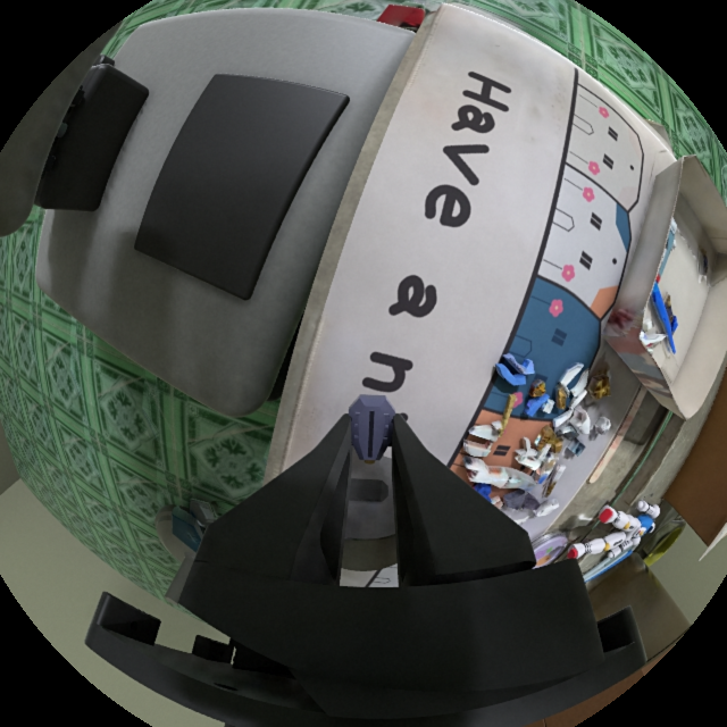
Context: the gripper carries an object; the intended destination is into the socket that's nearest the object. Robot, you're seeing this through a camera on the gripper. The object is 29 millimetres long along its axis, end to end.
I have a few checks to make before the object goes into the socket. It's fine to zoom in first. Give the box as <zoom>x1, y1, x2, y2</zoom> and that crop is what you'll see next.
<zoom>280, 360, 460, 540</zoom>
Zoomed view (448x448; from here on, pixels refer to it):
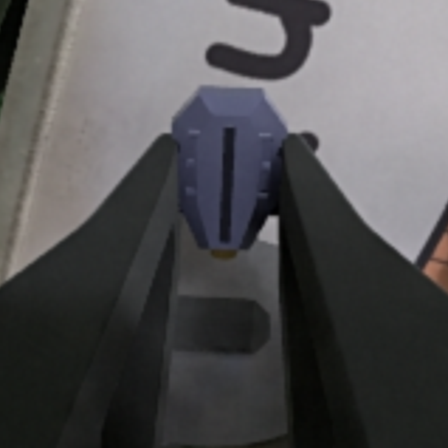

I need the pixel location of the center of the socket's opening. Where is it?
(209, 323)

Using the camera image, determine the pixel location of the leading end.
(223, 252)

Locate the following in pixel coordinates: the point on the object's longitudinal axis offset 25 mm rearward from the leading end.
(230, 113)

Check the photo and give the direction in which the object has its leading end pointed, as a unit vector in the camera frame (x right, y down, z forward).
[-0.03, 0.97, 0.22]

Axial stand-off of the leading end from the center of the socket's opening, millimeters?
19.0 mm

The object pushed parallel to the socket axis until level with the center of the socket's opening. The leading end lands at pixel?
(219, 333)

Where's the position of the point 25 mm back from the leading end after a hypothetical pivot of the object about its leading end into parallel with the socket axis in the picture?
(230, 119)

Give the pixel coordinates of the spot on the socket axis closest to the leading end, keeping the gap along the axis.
(212, 242)

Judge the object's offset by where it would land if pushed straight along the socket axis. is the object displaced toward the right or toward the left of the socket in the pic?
toward the right

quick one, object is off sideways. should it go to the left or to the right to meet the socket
to the left

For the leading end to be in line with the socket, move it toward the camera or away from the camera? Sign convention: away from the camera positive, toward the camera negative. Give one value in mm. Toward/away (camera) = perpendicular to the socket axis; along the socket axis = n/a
2.7

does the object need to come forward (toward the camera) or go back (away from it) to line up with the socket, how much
back, 2.7 mm

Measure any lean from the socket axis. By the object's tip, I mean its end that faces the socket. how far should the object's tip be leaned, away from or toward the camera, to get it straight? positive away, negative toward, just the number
+5°

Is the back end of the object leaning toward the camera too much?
No
